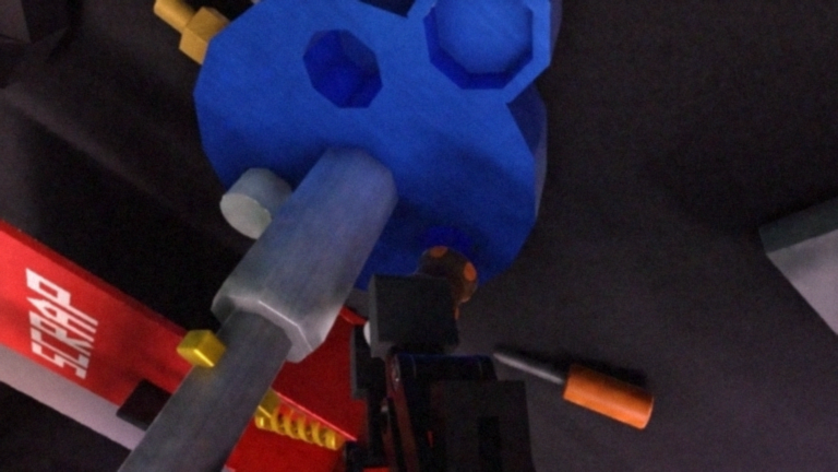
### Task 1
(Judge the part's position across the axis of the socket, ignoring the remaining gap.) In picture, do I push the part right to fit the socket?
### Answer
No

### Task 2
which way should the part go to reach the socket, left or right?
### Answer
left

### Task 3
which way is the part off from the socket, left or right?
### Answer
right

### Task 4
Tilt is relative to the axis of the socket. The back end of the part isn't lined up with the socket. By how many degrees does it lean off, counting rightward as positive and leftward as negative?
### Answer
-12.4°
